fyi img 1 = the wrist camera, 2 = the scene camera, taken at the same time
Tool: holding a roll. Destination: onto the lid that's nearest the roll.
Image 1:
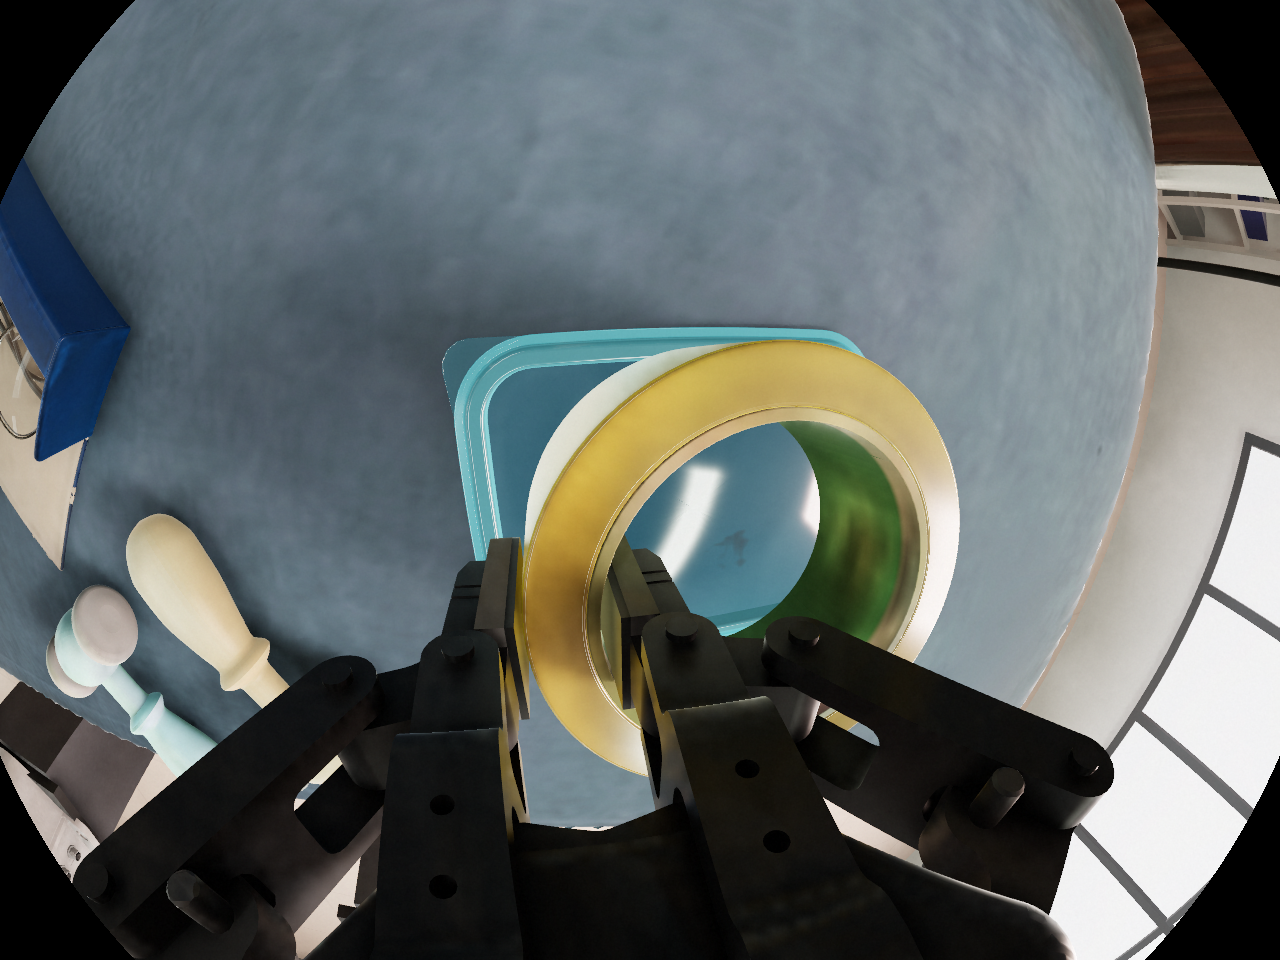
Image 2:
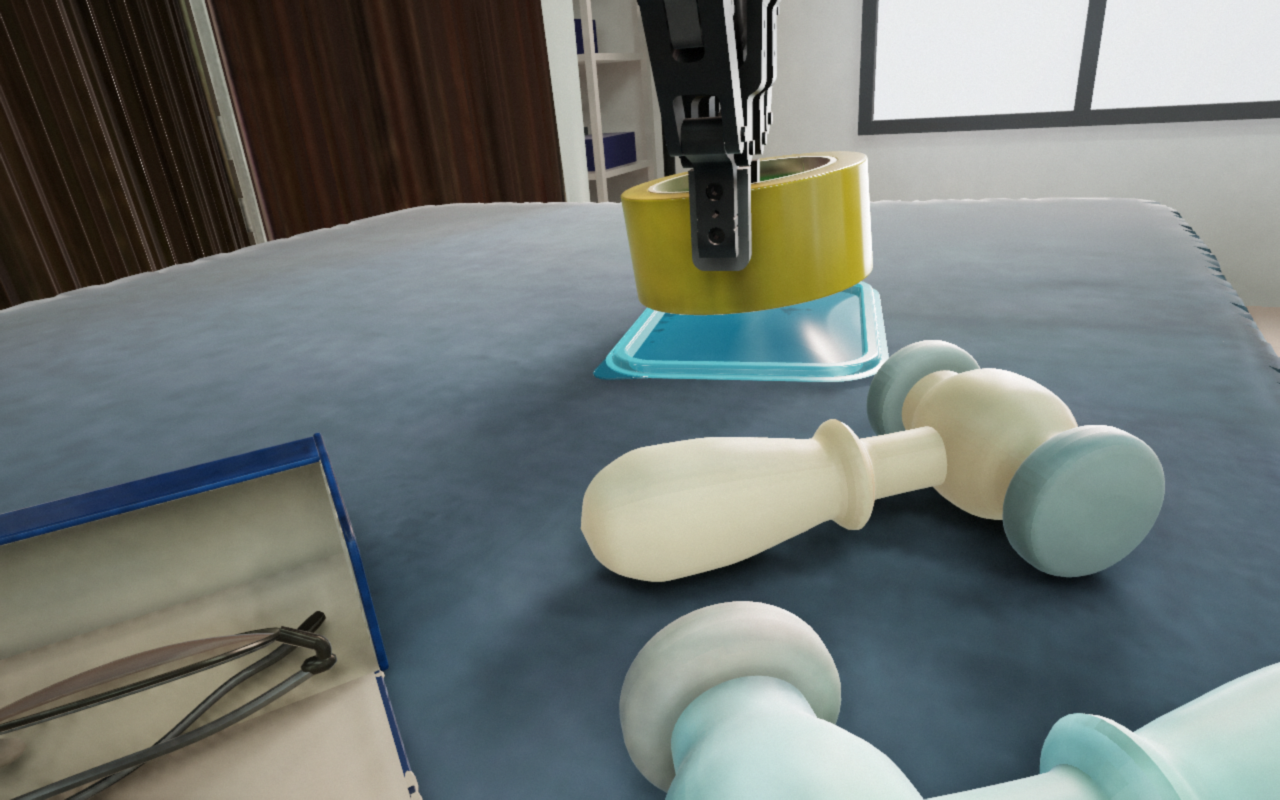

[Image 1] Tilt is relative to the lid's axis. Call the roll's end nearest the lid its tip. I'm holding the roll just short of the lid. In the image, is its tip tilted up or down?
Down

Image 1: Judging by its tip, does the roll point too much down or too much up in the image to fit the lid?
down

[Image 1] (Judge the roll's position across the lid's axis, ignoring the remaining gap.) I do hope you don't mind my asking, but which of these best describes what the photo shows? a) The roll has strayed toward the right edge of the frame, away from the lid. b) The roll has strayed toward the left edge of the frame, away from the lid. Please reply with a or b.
b

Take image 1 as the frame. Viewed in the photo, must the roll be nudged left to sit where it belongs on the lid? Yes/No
No
